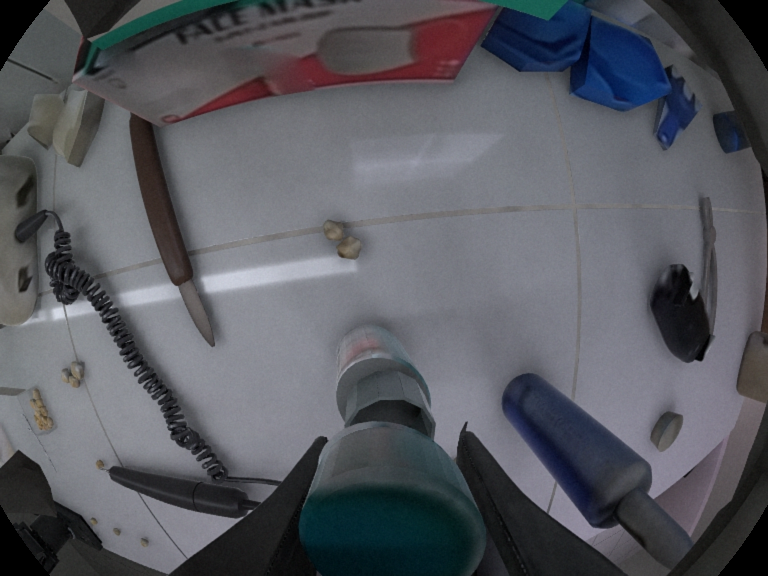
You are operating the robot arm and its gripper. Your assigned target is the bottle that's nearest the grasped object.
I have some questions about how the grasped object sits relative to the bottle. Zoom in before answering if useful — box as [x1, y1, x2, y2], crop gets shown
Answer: [270, 276, 570, 576]
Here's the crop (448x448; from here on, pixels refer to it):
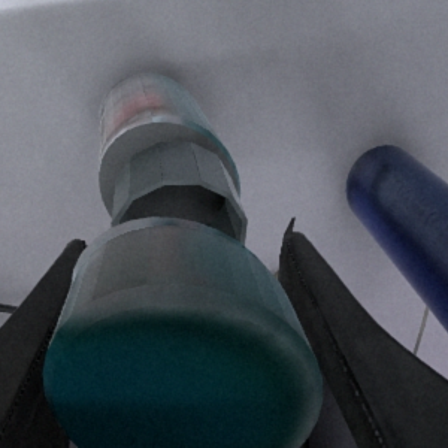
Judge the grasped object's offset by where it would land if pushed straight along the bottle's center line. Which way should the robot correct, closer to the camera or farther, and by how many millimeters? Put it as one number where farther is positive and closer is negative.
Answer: +0.9 mm
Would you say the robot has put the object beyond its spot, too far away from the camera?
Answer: No
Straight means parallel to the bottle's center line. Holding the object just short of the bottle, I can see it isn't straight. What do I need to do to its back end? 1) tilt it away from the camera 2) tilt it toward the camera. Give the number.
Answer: 1
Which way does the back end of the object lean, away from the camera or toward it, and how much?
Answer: Toward the camera, 12.4 degrees.
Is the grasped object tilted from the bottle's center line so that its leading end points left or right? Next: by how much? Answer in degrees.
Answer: right, 5.9°
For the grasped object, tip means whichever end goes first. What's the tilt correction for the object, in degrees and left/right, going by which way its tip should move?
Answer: 5.9° left
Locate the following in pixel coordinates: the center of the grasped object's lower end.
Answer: [178, 325]
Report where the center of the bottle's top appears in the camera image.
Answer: [180, 237]
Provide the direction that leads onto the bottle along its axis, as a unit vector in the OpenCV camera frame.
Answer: [-0.06, -0.14, 0.99]
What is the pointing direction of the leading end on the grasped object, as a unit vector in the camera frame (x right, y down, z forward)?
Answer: [0.06, 0.06, 1.00]
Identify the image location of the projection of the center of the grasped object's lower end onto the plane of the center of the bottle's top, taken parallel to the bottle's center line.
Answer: [168, 235]
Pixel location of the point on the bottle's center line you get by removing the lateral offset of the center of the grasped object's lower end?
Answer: [193, 327]
